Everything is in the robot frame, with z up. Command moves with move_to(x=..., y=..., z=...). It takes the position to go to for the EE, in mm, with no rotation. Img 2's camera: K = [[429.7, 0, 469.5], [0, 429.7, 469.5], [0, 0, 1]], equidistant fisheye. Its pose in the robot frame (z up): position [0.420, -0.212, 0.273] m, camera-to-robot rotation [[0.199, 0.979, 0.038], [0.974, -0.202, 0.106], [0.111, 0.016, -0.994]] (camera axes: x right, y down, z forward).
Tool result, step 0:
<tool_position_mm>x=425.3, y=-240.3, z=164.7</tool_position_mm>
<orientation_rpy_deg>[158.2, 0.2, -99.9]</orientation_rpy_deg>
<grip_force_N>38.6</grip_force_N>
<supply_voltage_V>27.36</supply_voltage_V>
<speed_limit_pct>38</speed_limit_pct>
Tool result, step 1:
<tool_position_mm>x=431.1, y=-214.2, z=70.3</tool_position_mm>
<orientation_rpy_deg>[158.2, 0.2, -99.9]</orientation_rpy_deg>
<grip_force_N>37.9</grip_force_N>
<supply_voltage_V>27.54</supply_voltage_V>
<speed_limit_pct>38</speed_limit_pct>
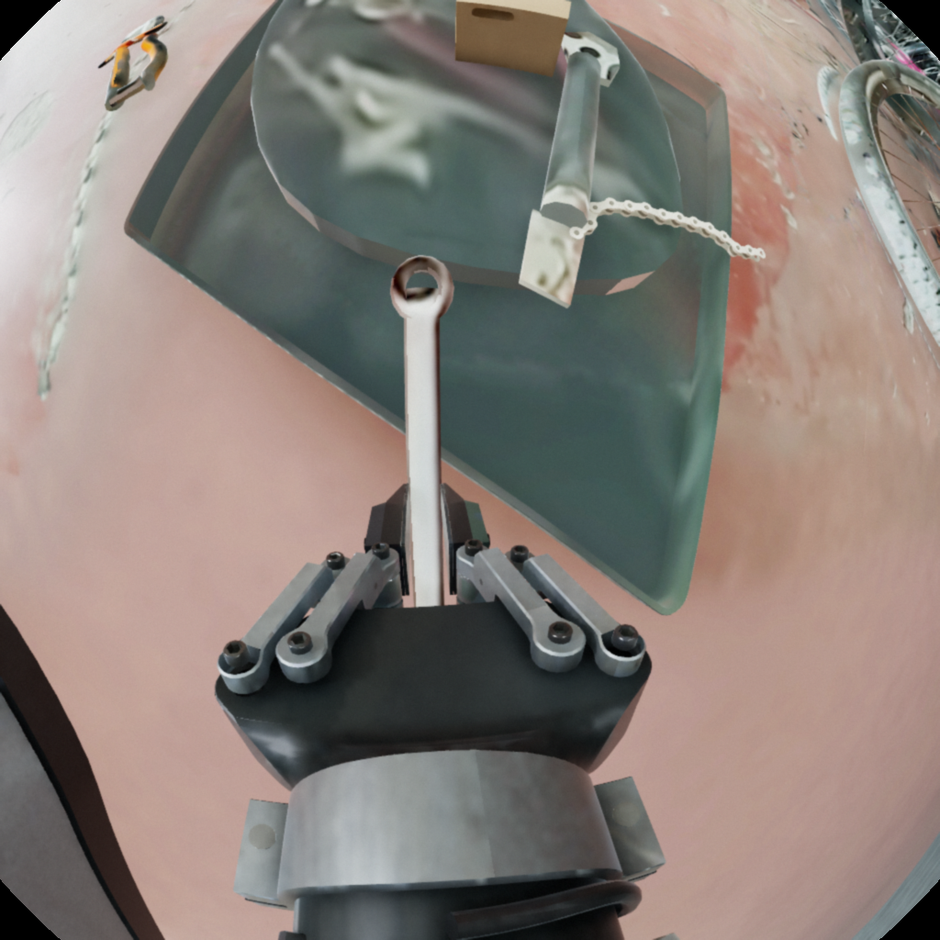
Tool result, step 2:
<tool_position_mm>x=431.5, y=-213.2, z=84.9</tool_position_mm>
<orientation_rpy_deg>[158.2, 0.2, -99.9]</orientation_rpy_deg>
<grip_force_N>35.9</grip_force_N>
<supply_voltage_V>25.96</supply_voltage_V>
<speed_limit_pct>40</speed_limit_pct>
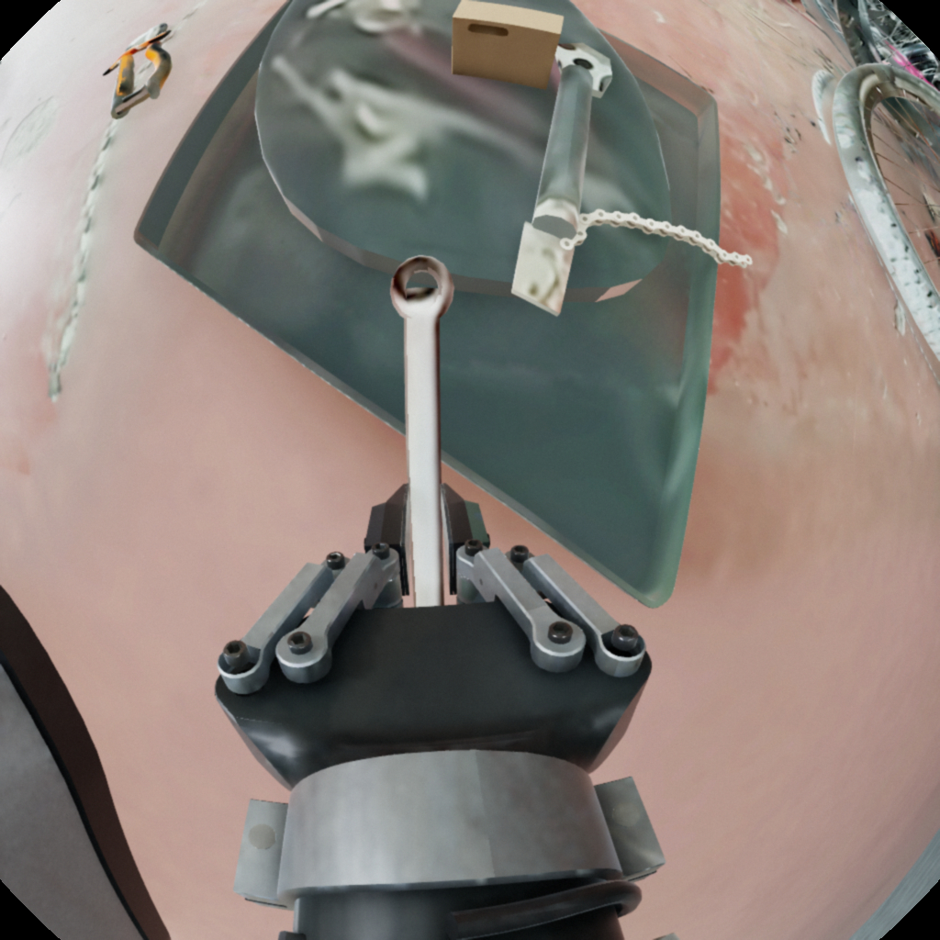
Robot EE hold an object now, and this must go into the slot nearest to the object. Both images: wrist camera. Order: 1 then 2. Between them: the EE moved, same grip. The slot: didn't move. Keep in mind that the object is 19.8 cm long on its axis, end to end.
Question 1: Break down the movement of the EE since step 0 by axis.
x=6.2, y=27.1, z=-79.8
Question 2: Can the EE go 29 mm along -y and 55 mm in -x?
move_to(x=376.5, y=-242.2, z=84.9)
